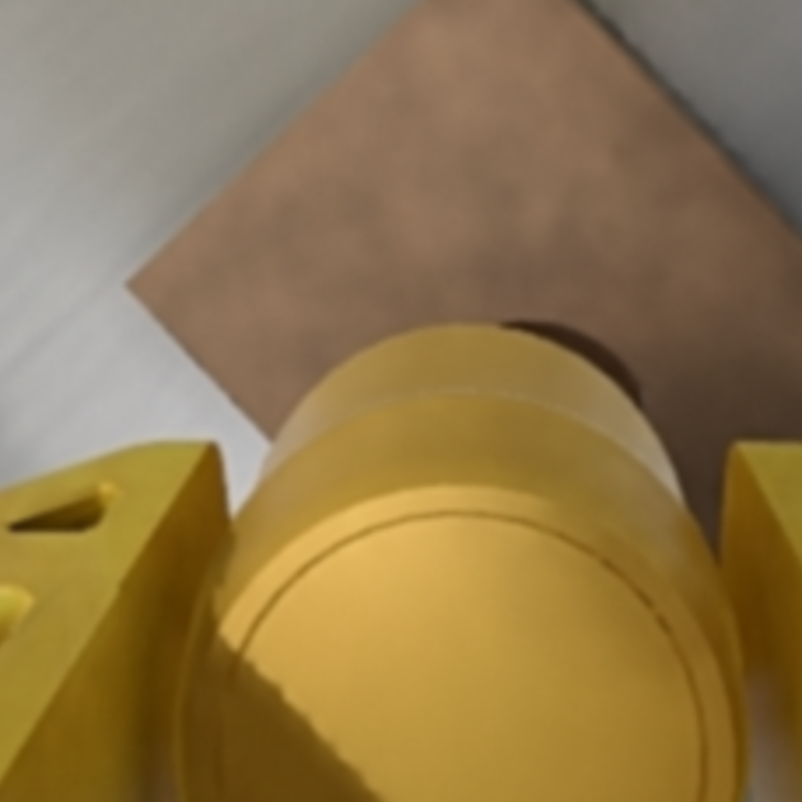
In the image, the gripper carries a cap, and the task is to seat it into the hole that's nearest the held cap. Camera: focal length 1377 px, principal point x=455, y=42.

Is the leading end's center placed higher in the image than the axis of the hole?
yes
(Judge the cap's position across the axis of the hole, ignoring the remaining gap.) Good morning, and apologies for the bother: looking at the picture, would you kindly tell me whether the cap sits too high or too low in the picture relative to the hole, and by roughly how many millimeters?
Too high, by 18.5 mm
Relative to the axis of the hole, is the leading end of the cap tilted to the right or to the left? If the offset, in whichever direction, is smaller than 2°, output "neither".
neither
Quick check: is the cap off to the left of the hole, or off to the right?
It's off to the left.
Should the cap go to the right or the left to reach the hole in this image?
The right
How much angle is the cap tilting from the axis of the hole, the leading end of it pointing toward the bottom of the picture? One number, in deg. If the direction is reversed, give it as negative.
-1
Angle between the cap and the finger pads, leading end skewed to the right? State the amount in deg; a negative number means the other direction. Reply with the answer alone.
-1
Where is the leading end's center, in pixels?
x=467, y=538
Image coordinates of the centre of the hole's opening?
x=529, y=447
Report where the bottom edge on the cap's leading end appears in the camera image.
x=467, y=753
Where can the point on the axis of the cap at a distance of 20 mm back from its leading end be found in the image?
x=463, y=648
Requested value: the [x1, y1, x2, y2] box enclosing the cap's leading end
[253, 322, 682, 753]
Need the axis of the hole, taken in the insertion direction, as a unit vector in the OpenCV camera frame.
[0.04, 0.02, 1.00]
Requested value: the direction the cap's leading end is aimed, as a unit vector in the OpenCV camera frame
[0.02, 0.01, 1.00]
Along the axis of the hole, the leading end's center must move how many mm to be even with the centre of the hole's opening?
Can't tell exactly from nearly end-on: probably 89 to 112 mm. A side view would settle it.
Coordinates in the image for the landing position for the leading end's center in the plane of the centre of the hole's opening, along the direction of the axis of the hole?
x=488, y=320
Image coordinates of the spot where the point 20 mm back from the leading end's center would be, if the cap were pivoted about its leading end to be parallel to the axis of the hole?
x=456, y=642
